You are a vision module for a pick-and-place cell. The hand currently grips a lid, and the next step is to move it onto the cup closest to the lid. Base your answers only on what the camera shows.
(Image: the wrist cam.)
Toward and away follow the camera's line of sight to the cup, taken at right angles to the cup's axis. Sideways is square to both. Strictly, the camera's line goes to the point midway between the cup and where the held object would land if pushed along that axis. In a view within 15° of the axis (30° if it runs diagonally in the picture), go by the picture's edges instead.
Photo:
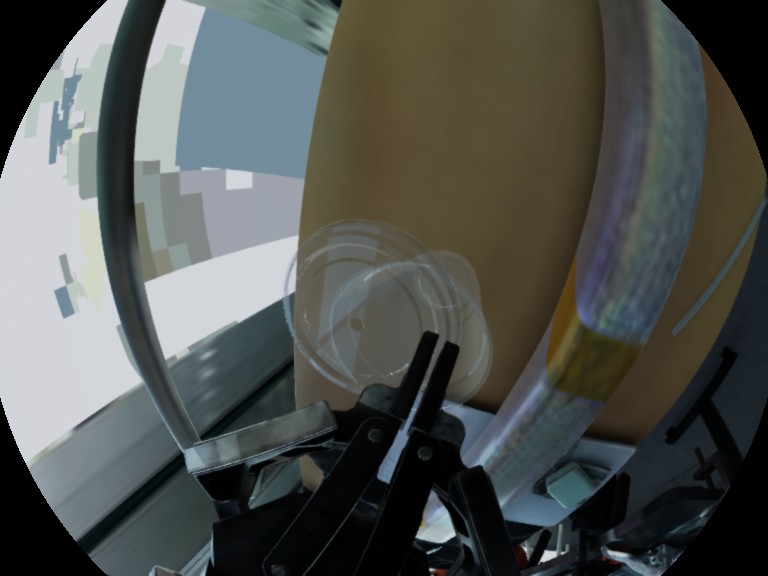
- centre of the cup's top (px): (402, 349)
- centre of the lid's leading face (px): (363, 317)
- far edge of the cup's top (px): (362, 390)
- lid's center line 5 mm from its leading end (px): (359, 321)
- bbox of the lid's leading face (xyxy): [287, 218, 461, 393]
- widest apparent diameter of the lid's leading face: 190 px
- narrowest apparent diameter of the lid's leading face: 157 px
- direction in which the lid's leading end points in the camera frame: [0.36, -0.33, 0.87]
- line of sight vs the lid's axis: 36°
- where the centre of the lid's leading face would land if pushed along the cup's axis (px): (368, 313)
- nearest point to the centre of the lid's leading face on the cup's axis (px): (399, 354)
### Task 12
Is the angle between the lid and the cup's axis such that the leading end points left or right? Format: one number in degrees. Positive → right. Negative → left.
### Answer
-1
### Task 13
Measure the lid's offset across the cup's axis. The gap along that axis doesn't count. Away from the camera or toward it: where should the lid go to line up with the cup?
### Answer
Away from it
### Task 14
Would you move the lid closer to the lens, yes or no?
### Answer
No
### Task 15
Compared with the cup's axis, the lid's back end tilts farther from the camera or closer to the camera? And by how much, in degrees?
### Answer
2° closer
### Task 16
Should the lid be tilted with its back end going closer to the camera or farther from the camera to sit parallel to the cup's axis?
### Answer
farther
